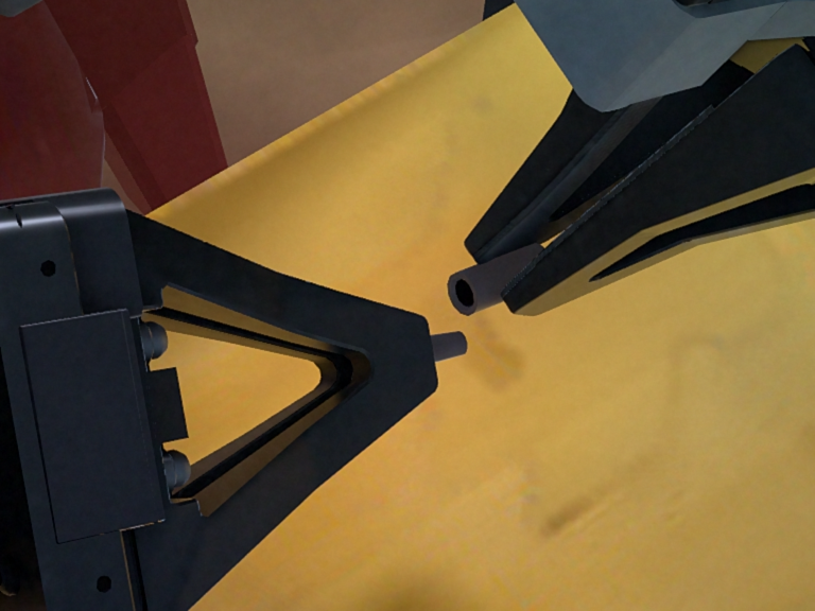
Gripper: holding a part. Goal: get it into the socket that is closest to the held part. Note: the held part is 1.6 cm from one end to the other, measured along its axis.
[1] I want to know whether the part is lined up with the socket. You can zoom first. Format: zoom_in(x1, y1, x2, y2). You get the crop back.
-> zoom_in(350, 210, 560, 420)
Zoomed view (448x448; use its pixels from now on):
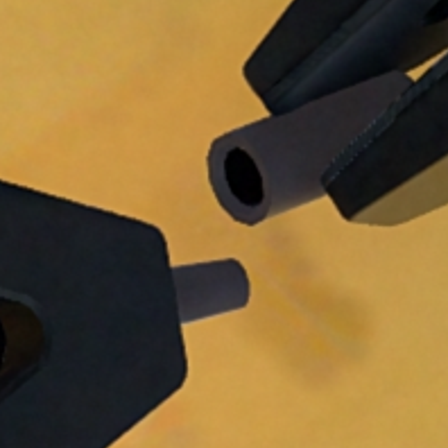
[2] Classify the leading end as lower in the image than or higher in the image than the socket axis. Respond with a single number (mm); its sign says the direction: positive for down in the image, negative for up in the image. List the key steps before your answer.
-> Leading end at [236, 283], socket at [239, 179]
Gap along the axis ≈ 1.4 mm
Pushed straight in, it lands at [248, 278]
Its miss has a component of 95.6 px down in the image
Scale that way ≈ 11.46 px/mm
Offset = 95.6 / 11.46 = 8.3 mm
=> +8.3
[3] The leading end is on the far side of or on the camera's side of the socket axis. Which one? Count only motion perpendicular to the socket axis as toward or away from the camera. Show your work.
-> Leading end at [236, 283], socket at [239, 179]
Gap along the axis ≈ 1.4 mm
Pushed straight in, it lands at [248, 278]
Its miss has a component of 27.8 px away from the camera
Scale that way ≈ 6.64 px/mm
Offset = 27.8 / 6.64 = 4.2 mm
=> Far side
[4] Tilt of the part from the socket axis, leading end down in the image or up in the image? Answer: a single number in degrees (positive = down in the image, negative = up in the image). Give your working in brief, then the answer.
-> Leading end at [236, 283]
10 mm back along its center line: [139, 303]
If it were straight, that would be at [148, 318]
The difference has a component of 17.2 px up in the image
At about 11.59 px/mm, that's 17.2 / 11.59 = 1.5 mm
Its rear end leans asin(1.5 / 10) = 9° that way, so its leading end points down in the image
=> +9
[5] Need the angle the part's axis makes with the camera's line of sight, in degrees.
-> 59 deg
